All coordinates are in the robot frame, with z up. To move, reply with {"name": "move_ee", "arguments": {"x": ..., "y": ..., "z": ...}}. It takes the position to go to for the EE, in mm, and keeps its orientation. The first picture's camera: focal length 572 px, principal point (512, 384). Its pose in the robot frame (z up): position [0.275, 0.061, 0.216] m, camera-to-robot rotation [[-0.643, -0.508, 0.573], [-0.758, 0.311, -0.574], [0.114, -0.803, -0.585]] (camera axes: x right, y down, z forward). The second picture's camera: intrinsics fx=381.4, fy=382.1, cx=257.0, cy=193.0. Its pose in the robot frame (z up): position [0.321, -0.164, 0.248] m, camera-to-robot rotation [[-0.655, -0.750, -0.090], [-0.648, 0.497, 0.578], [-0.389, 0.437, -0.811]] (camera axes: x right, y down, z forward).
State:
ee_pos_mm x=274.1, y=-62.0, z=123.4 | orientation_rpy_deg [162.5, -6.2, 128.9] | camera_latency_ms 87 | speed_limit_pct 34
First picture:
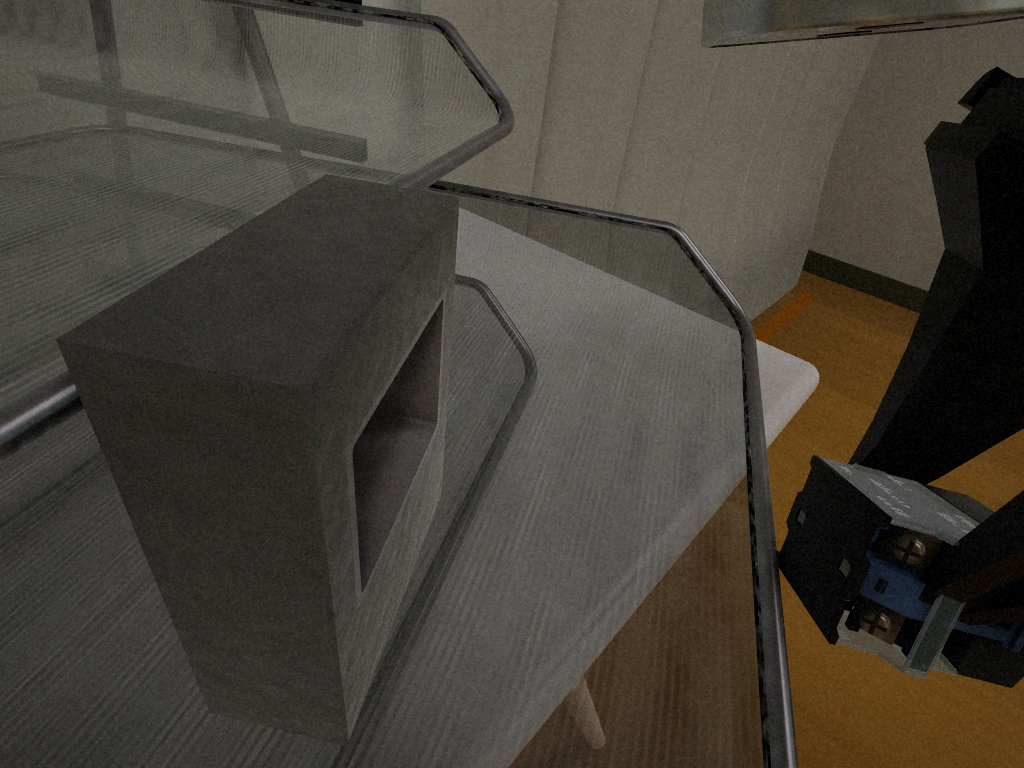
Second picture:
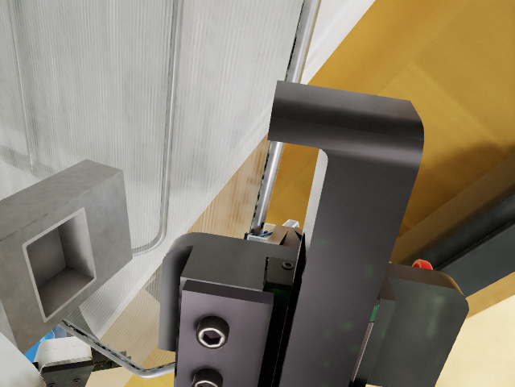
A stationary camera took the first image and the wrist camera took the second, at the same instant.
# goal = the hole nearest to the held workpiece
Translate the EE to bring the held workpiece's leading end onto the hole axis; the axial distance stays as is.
{"name": "move_ee", "arguments": {"x": 262.0, "y": -47.5, "z": 147.0}}

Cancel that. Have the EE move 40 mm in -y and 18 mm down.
{"name": "move_ee", "arguments": {"x": 274.1, "y": -102.0, "z": 105.4}}
